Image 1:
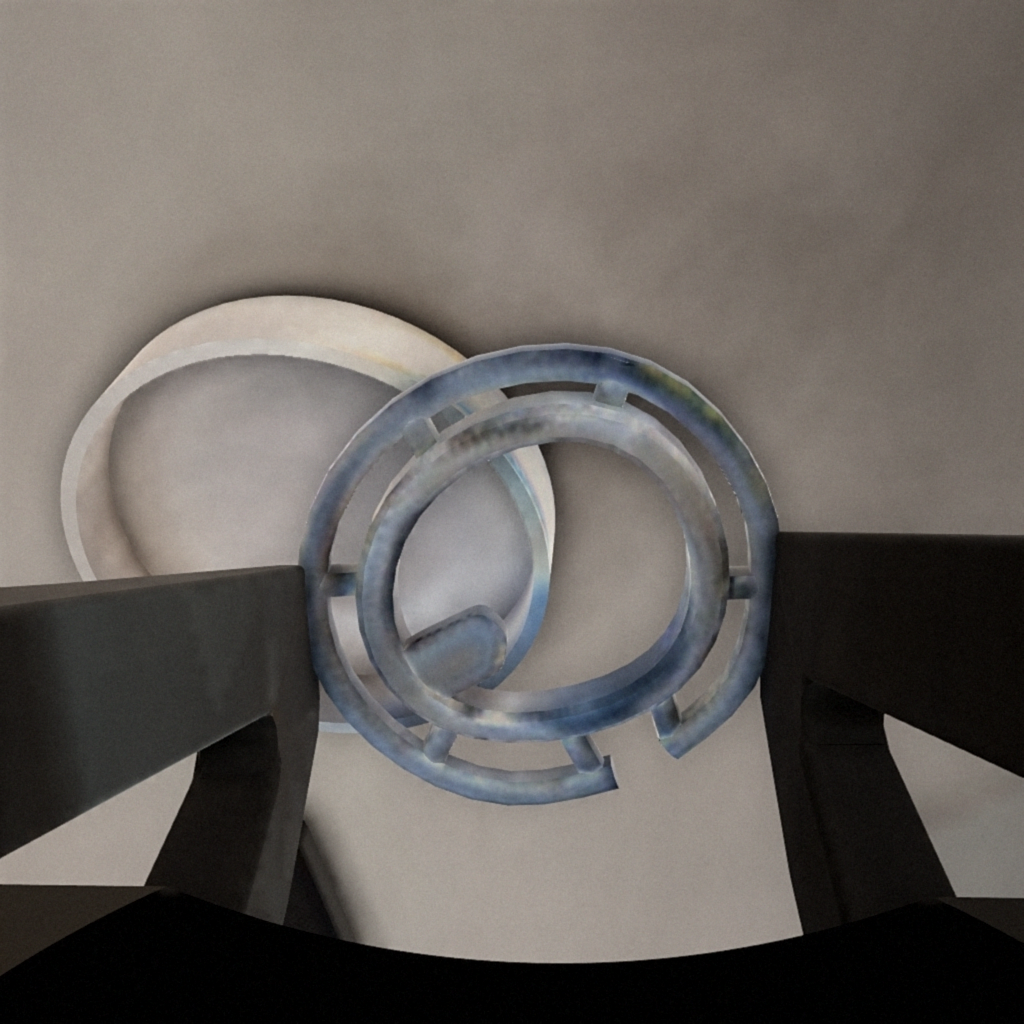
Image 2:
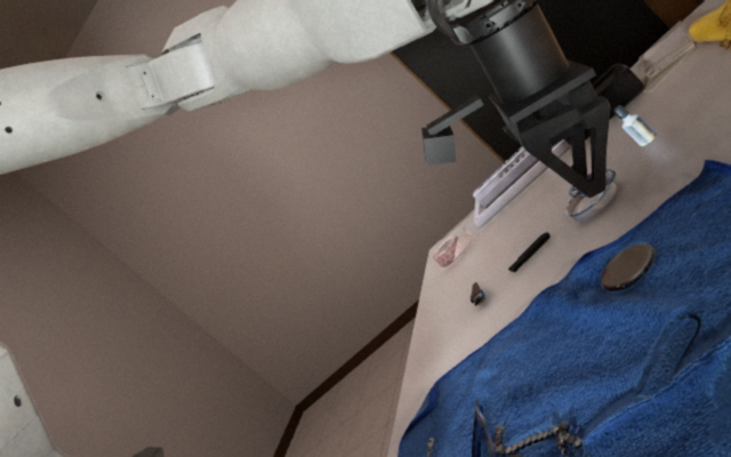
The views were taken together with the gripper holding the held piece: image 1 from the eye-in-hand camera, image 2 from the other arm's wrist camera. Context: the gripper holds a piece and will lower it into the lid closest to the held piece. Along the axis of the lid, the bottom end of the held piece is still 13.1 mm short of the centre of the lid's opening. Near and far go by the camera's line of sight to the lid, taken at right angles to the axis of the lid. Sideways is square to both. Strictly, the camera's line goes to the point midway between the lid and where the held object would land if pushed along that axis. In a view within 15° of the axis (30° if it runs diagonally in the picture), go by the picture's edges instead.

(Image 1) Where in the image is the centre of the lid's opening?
(303, 559)
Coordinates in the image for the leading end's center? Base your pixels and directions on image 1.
(546, 584)
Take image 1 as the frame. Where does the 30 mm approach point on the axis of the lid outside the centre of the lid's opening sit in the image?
(199, 804)
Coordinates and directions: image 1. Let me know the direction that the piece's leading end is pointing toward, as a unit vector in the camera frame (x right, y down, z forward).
[0.03, -0.38, 0.92]
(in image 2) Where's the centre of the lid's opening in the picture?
(587, 196)
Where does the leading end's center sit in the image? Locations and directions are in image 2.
(592, 185)
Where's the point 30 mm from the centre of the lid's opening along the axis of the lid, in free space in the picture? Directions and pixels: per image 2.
(563, 173)
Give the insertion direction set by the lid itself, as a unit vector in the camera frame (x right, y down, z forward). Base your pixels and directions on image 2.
[0.74, 0.67, 0.13]
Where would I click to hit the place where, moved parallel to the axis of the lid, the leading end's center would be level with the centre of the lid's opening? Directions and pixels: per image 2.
(603, 195)
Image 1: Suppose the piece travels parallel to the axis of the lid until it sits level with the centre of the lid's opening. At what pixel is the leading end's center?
(561, 491)
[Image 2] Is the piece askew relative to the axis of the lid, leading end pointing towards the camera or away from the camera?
away
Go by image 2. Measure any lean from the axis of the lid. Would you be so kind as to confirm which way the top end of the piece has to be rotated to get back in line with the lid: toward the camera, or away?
Away
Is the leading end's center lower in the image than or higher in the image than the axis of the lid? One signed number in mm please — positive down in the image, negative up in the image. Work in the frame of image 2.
-9.8
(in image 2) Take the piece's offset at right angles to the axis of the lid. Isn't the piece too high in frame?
Yes
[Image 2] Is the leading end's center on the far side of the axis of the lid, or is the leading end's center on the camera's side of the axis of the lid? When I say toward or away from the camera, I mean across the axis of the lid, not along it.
camera's side
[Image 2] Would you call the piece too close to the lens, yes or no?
Yes
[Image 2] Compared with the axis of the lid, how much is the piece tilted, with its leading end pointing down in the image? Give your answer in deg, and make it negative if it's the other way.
+14
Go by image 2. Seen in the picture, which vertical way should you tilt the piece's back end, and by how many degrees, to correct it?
Down, 14°
